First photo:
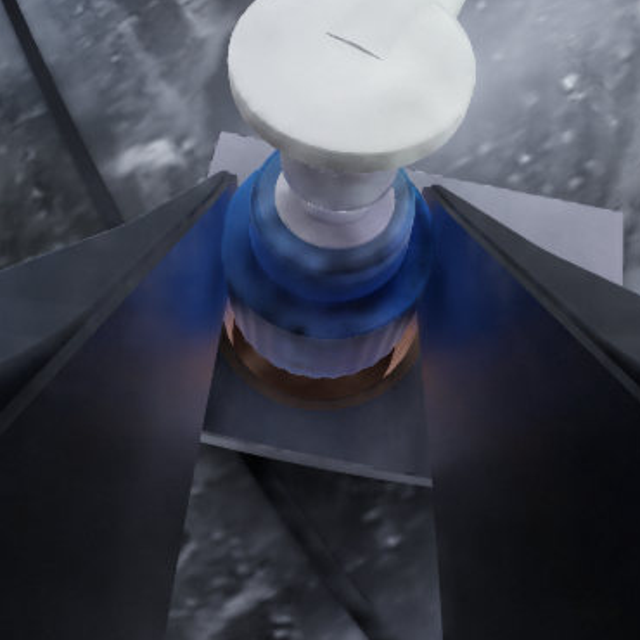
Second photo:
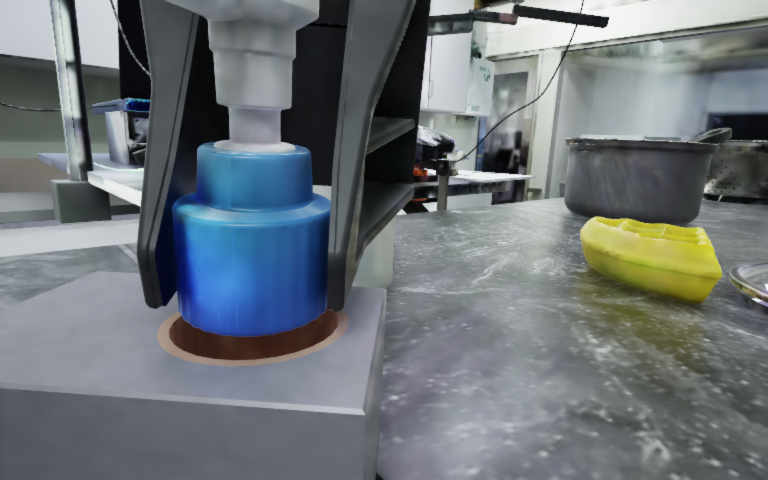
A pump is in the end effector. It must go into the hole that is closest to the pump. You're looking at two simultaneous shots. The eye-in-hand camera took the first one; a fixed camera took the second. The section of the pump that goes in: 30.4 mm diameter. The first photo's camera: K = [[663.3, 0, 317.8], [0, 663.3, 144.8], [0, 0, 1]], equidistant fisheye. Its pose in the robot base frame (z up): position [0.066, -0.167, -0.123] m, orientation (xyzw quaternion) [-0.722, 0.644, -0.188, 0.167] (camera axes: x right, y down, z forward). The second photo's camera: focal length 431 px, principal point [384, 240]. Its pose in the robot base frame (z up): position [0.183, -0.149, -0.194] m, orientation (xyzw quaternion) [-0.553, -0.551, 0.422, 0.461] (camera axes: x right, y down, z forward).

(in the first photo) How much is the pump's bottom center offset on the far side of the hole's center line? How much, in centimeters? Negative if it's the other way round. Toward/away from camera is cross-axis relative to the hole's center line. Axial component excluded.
0.02
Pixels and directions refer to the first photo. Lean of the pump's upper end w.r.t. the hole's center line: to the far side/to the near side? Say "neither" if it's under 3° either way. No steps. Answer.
far side
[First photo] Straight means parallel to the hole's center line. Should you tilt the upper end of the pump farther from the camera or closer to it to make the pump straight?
closer
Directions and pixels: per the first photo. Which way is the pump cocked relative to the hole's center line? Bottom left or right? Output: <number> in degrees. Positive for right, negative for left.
2
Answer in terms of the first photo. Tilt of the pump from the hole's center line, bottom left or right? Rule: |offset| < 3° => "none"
none
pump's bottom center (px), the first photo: [323, 291]
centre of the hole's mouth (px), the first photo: [322, 300]
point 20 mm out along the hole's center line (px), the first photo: [331, 263]
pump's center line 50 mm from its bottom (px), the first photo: [348, 97]
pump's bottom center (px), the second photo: [258, 300]
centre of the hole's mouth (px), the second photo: [258, 321]
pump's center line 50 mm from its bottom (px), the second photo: [251, 39]
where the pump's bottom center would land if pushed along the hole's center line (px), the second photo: [259, 321]
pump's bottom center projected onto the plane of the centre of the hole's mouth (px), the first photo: [321, 299]
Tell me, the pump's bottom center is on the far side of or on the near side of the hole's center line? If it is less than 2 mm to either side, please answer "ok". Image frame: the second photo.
ok
